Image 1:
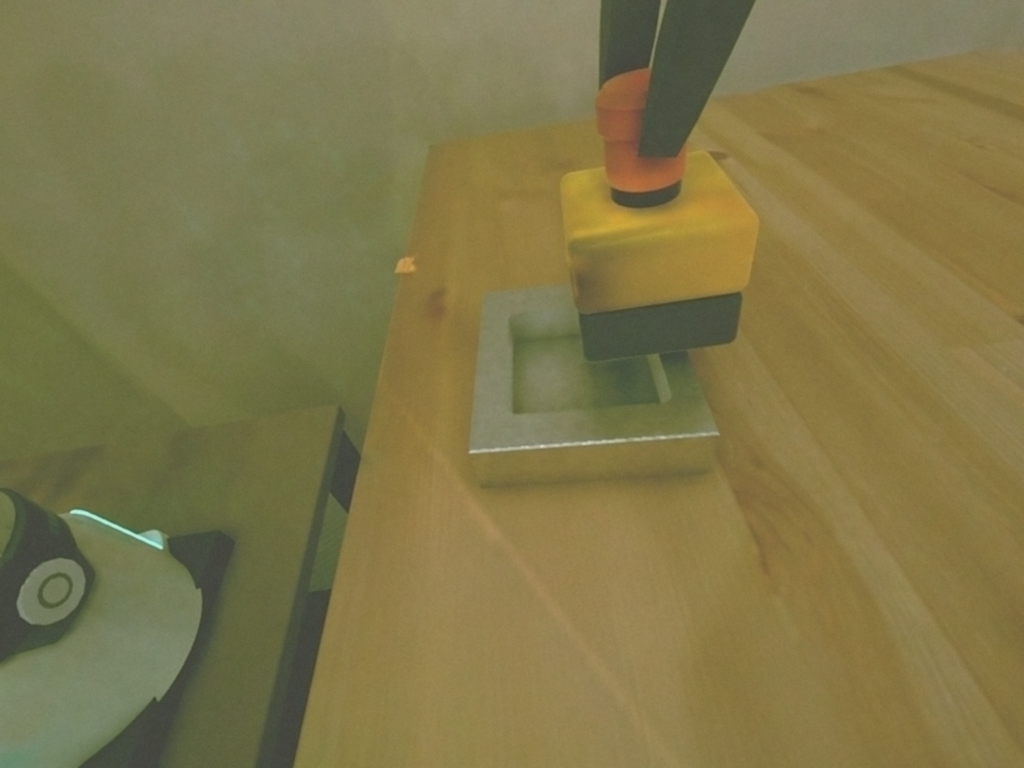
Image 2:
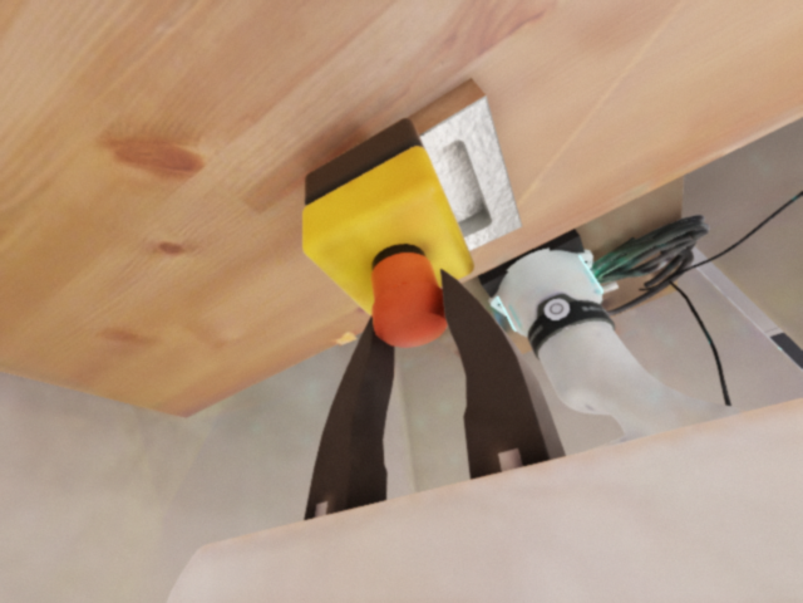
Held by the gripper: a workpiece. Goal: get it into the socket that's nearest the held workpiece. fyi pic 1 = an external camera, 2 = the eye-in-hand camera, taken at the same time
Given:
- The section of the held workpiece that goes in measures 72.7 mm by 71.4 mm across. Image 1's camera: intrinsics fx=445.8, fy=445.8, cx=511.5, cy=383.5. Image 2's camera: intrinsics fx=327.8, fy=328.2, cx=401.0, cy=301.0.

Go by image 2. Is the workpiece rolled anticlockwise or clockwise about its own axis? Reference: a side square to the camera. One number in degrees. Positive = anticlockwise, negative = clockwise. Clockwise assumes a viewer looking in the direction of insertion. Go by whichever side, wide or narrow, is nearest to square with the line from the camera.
19
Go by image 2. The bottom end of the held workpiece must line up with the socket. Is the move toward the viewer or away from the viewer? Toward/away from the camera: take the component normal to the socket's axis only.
Away
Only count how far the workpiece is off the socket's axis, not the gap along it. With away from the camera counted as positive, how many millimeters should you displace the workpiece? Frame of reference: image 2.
31.5 mm
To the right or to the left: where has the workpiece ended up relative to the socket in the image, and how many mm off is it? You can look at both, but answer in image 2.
To the left, 27.8 mm
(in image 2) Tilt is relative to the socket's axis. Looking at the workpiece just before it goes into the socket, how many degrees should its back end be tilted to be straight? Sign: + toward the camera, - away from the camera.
+5°
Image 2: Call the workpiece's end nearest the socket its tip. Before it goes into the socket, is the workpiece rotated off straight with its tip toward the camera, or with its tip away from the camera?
It's rotated with its tip toward the camera.
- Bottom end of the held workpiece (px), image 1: [646, 312]
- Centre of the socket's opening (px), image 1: [580, 352]
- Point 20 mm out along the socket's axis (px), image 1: [579, 322]
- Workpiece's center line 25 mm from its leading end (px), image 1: [645, 271]
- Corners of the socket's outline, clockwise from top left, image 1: [508, 314], [640, 300], [674, 401], [506, 415]
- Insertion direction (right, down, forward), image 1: [0.14, 0.69, 0.71]
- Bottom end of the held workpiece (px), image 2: [381, 190]
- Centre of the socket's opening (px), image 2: [429, 211]
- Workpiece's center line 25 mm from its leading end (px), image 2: [386, 215]
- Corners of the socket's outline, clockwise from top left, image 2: [354, 197], [462, 136], [494, 223], [405, 265]
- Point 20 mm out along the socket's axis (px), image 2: [435, 228]
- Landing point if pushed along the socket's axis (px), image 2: [380, 185]
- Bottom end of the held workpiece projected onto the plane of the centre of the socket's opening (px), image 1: [645, 321]
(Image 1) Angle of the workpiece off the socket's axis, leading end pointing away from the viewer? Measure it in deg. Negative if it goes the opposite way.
-1
